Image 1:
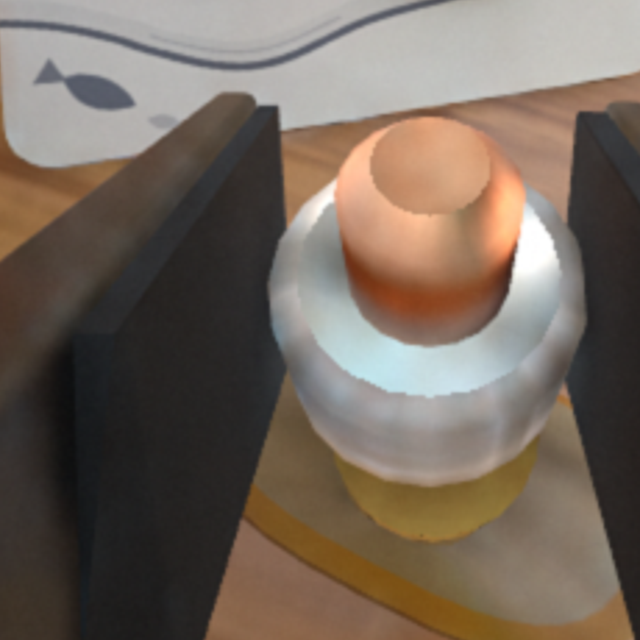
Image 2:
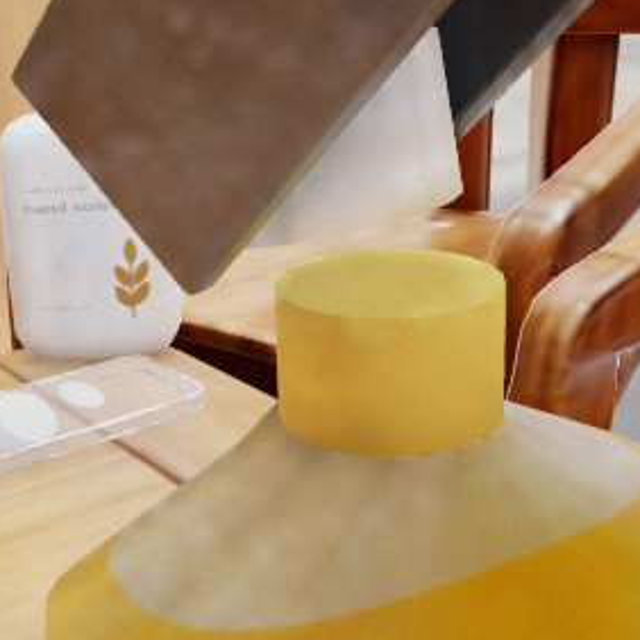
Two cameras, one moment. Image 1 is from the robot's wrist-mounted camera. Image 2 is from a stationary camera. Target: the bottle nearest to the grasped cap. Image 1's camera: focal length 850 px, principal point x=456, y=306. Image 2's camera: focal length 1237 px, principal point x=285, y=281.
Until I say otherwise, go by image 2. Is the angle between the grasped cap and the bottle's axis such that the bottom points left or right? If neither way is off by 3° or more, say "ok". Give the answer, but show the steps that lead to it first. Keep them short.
Bottom at x=322, y=211
10 mm back along its center line: x=306, y=121
If it were straight, that would be at x=319, y=120
The difference has a component of 13.8 px left
At about 9.3 px/mm, that's 13.8 / 9.3 = 1.5 mm
Its rear end leans asin(1.5 / 10) = 9° that way, so its bottom points right
Answer: Right
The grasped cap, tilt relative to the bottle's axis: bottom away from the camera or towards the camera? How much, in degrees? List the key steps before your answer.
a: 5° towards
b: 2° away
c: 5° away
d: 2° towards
If it were straight, the grasped cap would be seen about 75° from end-on
It's seen about 80° from end-on
Its rear end leans 80 - 75 = 5° away from the camera, so its bottom points towards the camera
Answer: a
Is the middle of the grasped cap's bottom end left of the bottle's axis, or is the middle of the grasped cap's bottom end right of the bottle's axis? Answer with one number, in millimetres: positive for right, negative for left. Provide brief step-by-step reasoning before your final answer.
Bottom at x=322, y=211, bottle at x=389, y=280
Gap along the axis ≈ 7.1 mm
Pushed straight on, it lands at x=324, y=273
Its miss has a component of 64.5 px left
Scale that way ≈ 9.1 px/mm
Offset = 64.5 / 9.1 = 7.1 mm
Answer: -7.1
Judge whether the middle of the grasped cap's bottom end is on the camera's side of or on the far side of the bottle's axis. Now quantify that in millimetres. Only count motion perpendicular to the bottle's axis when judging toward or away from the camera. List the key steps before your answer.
Bottom at x=322, y=211, bottle at x=389, y=280
Gap along the axis ≈ 7.1 mm
Pushed straight on, it lands at x=324, y=273
Its miss has a component of 8.4 px away from the camera
Scale that way ≈ 2.75 px/mm
Offset = 8.4 / 2.75 = 3.1 mm
Answer: Far side, 3.1 mm
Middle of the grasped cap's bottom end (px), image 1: x=428, y=353
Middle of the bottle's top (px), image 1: x=436, y=429
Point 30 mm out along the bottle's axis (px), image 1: x=445, y=374
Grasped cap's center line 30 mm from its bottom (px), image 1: x=430, y=208
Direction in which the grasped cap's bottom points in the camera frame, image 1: [-0.03, 0.45, 0.89]
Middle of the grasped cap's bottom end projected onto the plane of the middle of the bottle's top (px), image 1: x=427, y=367
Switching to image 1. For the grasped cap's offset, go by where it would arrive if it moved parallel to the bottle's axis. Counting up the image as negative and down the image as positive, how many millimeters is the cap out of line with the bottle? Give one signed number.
-7.6 mm
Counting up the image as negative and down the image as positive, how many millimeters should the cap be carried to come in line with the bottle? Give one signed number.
+7.6 mm
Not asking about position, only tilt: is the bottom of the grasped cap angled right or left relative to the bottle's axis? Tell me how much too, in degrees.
Right, 1°
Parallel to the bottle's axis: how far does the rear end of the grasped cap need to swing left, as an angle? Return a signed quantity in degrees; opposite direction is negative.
-1
